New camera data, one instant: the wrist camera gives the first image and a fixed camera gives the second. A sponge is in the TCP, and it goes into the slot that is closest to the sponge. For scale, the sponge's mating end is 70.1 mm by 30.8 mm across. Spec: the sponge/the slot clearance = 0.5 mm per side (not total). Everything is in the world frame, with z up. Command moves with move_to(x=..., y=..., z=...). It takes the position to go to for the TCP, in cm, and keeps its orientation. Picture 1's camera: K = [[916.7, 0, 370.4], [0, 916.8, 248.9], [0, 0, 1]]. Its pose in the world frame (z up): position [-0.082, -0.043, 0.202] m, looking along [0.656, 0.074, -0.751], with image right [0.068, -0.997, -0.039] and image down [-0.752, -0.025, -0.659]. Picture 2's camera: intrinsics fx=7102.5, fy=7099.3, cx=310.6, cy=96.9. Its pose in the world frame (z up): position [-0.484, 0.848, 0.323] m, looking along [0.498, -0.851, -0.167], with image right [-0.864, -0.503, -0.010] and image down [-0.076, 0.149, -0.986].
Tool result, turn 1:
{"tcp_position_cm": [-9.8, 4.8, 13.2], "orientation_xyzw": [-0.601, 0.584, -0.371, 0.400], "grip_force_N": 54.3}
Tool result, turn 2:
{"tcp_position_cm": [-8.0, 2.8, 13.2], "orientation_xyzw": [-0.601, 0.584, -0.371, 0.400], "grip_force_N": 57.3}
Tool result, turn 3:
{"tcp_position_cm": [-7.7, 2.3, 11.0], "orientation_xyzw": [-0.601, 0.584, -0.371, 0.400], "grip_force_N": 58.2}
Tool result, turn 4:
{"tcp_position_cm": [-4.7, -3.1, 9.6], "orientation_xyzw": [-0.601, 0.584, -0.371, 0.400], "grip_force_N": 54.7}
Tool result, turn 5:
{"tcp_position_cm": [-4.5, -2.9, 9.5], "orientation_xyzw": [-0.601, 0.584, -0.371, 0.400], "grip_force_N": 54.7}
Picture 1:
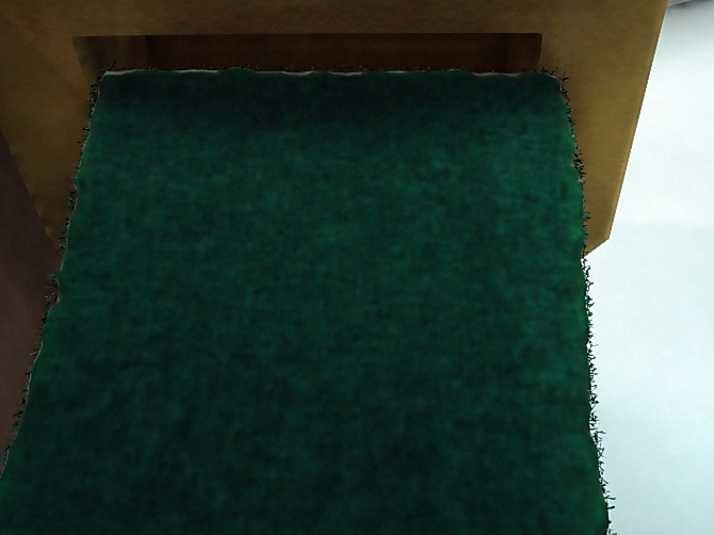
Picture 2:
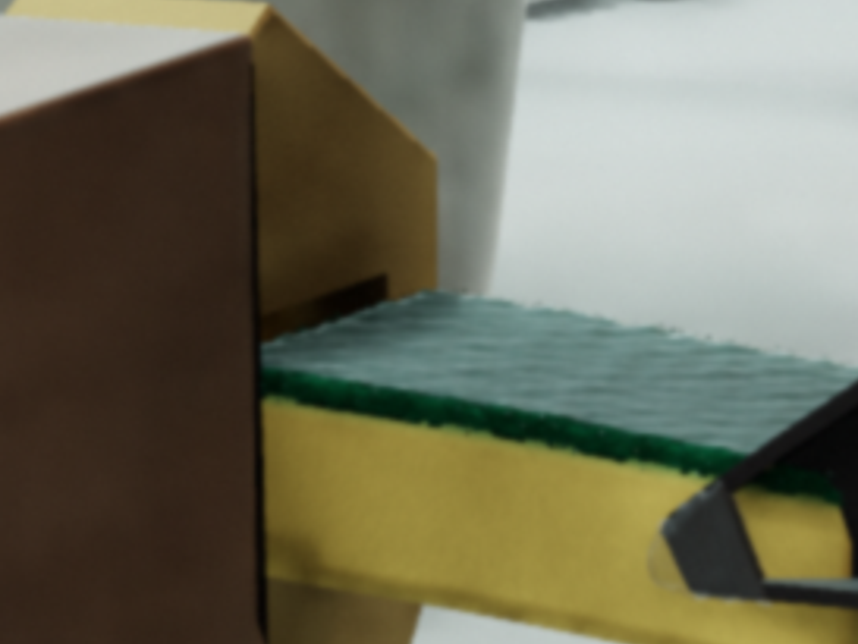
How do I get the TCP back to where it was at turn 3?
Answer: move_to(x=-7.7, y=2.3, z=11.0)
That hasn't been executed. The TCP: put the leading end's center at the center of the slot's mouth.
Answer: move_to(x=-4.1, y=-2.5, z=9.5)
